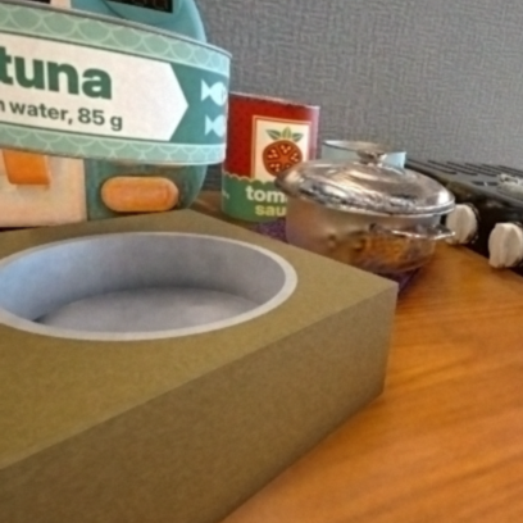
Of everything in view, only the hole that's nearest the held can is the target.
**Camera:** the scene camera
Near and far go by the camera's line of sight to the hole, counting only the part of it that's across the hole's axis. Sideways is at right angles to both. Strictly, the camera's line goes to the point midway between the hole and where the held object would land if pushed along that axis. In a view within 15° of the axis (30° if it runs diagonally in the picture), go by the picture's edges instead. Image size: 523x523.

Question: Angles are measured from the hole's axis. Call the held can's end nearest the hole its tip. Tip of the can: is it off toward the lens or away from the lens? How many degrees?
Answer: Toward the lens, 3°
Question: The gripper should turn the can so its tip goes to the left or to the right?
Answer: So the tip goes to the right.
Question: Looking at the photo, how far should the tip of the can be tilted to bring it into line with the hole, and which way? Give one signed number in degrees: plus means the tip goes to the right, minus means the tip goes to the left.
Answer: 2°
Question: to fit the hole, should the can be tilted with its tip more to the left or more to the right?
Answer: right
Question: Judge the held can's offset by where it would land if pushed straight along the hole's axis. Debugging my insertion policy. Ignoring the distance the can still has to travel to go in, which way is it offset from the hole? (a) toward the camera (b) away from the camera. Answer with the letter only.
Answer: b
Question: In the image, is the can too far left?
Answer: Yes
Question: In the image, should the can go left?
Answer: No
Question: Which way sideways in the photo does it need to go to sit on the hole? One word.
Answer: right
